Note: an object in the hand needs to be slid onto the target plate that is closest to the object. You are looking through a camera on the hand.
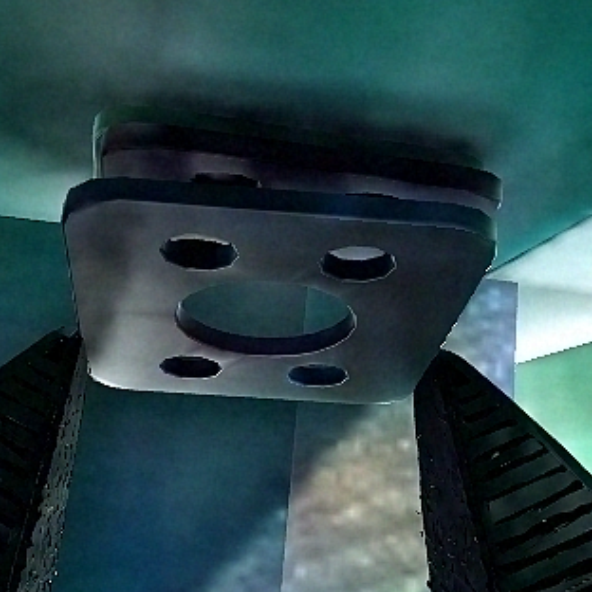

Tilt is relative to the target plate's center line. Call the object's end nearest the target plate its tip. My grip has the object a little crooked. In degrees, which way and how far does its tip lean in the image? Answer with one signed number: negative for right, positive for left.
3°
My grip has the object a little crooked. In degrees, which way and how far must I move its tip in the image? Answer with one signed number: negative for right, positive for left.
-3°
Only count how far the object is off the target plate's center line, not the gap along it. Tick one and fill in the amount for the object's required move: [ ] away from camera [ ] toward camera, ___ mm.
Away from camera, 7.1 mm
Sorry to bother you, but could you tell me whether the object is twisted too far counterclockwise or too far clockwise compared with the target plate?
Counterclockwise
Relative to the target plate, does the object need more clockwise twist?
Yes.
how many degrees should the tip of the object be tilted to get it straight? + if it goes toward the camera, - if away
+15°
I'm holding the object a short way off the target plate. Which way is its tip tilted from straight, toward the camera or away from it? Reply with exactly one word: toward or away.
away
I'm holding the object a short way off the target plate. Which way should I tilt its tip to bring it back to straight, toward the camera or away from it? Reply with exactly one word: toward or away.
toward
